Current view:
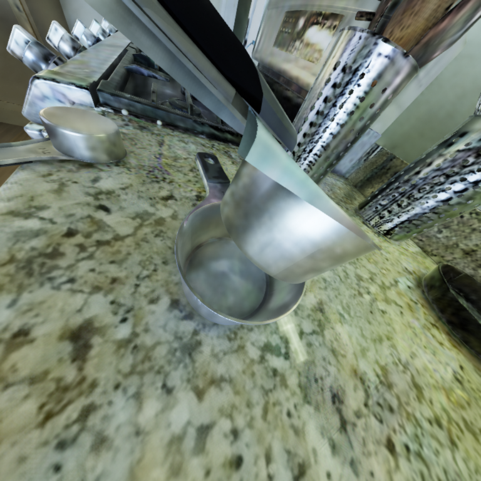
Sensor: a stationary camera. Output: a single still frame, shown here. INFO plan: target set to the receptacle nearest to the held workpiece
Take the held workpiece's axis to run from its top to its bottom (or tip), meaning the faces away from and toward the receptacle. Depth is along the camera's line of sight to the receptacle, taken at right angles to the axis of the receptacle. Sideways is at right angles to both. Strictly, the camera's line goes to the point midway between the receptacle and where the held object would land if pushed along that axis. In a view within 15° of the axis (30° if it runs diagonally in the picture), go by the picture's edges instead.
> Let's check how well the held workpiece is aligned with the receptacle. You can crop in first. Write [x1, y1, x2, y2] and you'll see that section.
[110, 160, 360, 410]
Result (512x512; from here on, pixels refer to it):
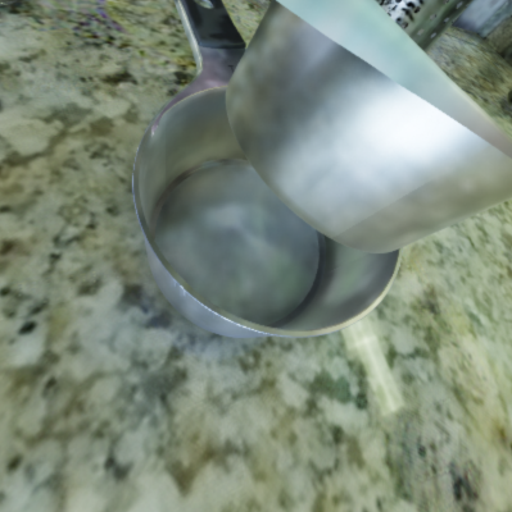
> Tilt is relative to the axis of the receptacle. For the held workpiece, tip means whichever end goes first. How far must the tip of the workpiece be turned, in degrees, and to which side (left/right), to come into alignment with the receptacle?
8 degrees, right
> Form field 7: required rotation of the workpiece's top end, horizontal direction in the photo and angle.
Left, 8°
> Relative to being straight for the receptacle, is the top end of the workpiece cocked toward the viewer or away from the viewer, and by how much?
Away from the viewer, 17°
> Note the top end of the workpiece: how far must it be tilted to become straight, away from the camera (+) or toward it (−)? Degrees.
-17°
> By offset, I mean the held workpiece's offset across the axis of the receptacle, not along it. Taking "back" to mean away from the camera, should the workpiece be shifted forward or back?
forward
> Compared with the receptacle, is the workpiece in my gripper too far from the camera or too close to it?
It's too far from the camera.
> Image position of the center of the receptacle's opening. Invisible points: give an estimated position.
(284,177)
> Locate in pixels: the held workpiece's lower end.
(318,152)
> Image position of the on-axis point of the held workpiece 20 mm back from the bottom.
(371,103)
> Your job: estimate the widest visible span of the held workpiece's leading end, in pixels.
230
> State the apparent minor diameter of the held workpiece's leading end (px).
98
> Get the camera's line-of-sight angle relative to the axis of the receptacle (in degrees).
41
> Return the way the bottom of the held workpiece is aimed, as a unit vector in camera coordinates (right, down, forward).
[-0.57, 0.62, 0.54]
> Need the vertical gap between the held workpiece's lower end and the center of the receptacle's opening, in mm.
12.2
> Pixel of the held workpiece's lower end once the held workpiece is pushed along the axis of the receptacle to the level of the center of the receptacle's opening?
(301,175)
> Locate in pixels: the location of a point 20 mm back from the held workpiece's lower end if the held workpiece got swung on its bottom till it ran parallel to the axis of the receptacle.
(358,103)
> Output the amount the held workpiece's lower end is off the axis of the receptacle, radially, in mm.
6.4
